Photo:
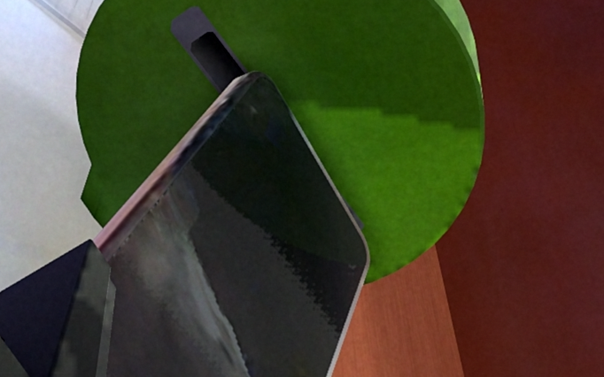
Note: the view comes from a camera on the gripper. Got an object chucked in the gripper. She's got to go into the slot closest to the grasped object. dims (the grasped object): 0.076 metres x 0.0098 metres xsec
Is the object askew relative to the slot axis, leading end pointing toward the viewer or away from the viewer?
Toward
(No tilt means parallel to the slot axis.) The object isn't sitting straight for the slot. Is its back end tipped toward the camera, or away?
Away
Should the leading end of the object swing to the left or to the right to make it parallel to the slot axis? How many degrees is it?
Left, 7 degrees
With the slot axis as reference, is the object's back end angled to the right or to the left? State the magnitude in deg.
Left, 7 degrees
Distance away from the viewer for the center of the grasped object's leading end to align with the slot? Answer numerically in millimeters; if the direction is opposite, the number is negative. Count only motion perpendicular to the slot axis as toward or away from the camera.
-4
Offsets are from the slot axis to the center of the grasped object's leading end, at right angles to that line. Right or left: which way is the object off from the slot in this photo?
It's off to the right.
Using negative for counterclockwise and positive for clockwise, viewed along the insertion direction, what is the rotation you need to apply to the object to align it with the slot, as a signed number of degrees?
-6°
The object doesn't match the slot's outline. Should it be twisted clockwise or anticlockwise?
anticlockwise
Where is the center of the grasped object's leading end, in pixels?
(309, 164)
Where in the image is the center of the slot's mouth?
(269, 129)
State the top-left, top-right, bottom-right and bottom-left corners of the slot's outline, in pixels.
(186, 45), (211, 29), (347, 209), (322, 221)
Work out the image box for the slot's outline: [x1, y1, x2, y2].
[186, 29, 347, 221]
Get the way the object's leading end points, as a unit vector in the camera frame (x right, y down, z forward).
[0.34, -0.42, 0.84]
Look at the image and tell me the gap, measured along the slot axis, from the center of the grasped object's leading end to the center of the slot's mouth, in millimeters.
5 mm
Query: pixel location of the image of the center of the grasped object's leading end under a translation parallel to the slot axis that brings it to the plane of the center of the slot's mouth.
(311, 156)
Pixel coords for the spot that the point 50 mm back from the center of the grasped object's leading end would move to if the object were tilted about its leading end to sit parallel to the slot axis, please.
(282, 256)
